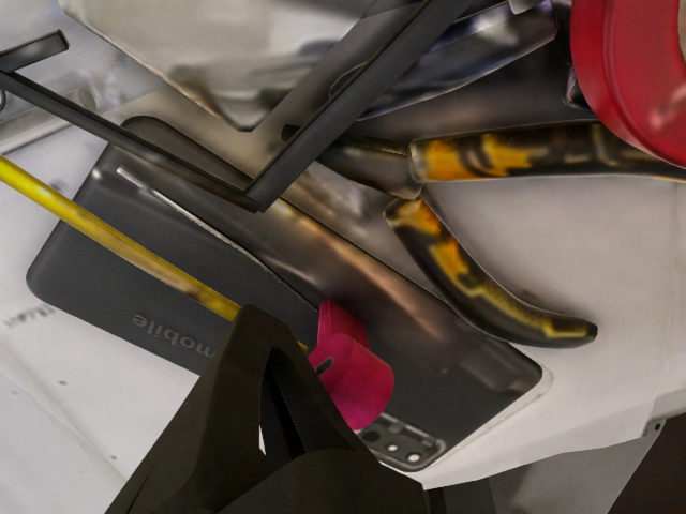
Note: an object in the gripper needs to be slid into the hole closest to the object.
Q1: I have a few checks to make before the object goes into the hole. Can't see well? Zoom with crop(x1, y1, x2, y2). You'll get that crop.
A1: crop(260, 300, 370, 410)
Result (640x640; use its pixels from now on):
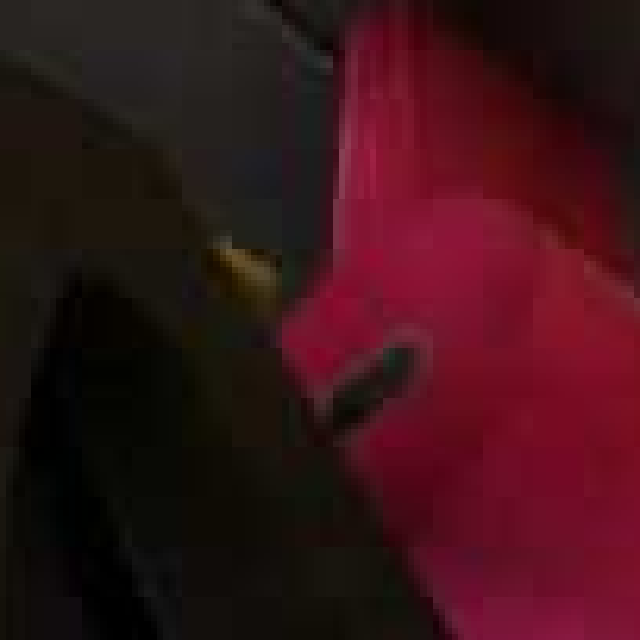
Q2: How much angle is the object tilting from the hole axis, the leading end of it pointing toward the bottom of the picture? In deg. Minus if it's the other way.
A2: -2
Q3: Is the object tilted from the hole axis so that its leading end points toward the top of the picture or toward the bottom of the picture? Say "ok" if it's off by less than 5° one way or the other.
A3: ok
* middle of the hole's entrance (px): (371, 389)
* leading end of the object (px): (243, 312)
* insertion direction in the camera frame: [0.70, 0.56, 0.43]
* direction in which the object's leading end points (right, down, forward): [0.71, 0.53, 0.47]
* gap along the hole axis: 8.2 mm
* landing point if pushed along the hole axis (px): (367, 395)
